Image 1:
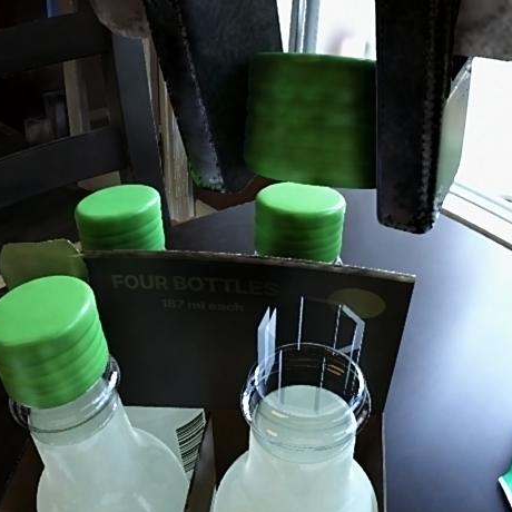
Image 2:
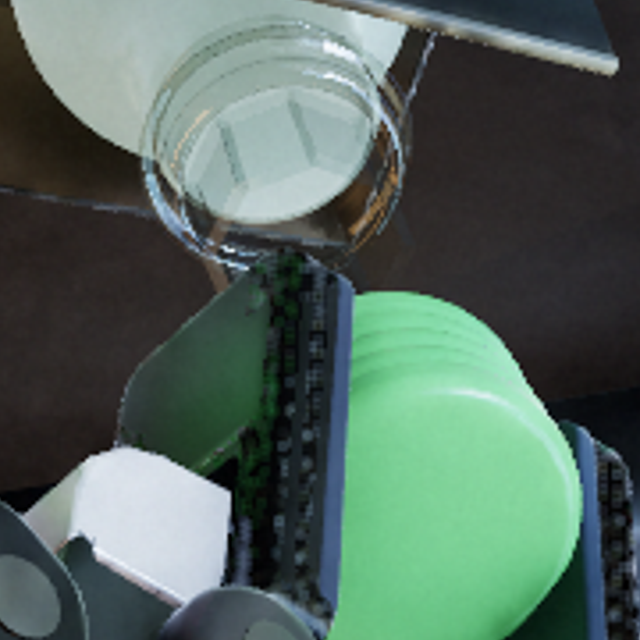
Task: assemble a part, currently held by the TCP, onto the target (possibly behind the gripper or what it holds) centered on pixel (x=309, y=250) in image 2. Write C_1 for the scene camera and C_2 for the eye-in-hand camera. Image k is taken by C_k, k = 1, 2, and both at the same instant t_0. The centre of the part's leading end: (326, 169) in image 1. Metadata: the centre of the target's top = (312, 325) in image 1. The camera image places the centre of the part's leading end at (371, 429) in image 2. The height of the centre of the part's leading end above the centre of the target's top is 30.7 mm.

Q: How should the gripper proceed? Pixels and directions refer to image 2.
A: Tilt the part's rear end 4.2° left and 5.8° away from the camera, pivoting on its leading end. Then push it straight on.
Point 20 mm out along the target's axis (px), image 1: (321, 230)
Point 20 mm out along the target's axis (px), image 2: (347, 363)
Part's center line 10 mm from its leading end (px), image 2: (400, 486)
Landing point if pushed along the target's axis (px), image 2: (310, 247)
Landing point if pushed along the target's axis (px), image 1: (312, 324)
